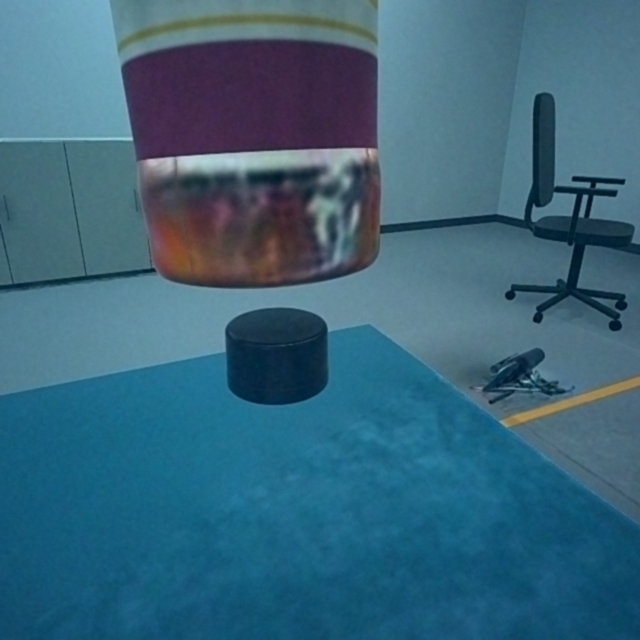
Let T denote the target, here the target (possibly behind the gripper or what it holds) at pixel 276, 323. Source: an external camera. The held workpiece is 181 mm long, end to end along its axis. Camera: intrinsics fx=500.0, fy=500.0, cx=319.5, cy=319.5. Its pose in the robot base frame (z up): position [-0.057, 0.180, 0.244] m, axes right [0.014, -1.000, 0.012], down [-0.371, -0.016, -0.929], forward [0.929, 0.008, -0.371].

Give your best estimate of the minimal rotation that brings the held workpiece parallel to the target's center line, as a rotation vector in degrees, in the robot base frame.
[4, -5, 0]

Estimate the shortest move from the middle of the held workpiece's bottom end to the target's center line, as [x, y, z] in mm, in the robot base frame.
[-3.6, -1.9, 0.0]

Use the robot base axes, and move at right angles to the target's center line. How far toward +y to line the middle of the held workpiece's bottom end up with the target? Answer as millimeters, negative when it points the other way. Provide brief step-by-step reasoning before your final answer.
Move to the right ≈ 1.5 mm, along [0.11, -0.99, 0.00]
Move further from the camera ≈ -3.8 mm, along [0.99, 0.11, 0.00]
y: 1.5 × -0.99 + -3.8 × 0.11 = -1.9 mm
Answer: -1.9

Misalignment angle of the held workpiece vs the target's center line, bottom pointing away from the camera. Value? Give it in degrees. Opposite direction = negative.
-5

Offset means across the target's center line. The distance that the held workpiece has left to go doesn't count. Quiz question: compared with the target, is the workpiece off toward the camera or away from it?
Away from it

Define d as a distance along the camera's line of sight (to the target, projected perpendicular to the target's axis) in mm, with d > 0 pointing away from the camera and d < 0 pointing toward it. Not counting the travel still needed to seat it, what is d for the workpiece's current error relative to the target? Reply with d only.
3.8

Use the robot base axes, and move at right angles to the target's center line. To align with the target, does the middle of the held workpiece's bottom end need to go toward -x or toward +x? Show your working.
Move to the right ≈ 1.5 mm, along [0.11, -0.99, 0.00]
Move further from the camera ≈ -3.8 mm, along [0.99, 0.11, 0.00]
x: 1.5 × 0.11 + -3.8 × 0.99 = -3.6 mm
Answer: -x

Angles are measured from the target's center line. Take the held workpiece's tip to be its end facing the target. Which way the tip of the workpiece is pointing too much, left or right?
It points too much to the right.

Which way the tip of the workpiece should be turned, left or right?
It should be turned to the left.

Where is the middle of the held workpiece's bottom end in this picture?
[270, 269]

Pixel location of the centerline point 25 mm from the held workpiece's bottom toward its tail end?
[263, 180]

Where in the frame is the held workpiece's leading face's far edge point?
[270, 253]

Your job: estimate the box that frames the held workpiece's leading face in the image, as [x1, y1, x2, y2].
[165, 252, 372, 294]

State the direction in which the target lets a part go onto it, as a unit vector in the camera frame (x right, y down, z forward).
[-0.01, 0.93, 0.37]

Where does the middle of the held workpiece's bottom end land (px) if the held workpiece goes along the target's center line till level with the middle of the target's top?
[271, 318]

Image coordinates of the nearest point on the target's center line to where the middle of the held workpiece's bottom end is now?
[275, 273]
